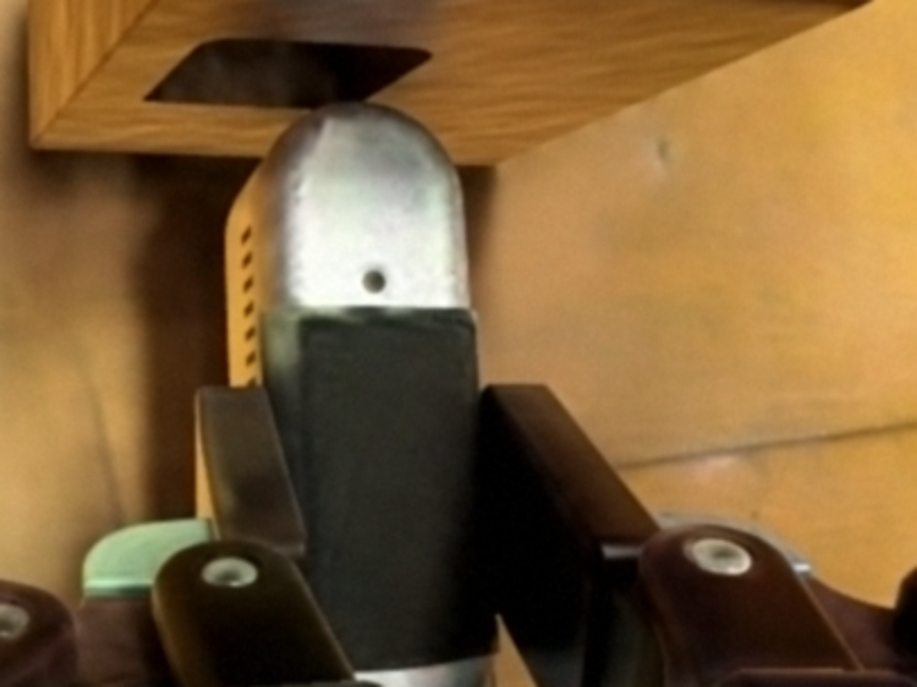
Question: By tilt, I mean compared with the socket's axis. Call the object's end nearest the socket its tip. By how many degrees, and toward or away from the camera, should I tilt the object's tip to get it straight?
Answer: 5 degrees, toward the camera.

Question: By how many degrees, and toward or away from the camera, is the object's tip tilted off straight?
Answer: 5 degrees, away from the camera.

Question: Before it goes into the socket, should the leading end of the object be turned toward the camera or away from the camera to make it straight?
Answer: toward

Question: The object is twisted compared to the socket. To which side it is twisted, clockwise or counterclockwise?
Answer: Counterclockwise

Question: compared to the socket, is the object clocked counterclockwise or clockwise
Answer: counterclockwise

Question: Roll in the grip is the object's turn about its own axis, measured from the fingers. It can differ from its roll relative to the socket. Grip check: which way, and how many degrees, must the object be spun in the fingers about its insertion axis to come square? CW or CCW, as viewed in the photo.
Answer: CCW 5°

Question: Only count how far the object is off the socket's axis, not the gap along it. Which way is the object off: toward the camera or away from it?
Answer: Away from the camera, 16 mm.

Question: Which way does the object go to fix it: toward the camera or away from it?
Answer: Toward the camera, 16 mm.

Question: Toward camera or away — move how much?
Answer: 16 mm toward the camera.

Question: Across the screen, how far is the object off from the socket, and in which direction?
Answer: 6 mm to the right

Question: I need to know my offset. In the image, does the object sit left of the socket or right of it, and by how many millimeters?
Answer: Right of it, 6 mm

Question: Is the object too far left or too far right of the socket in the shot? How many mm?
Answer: Right, 6 mm
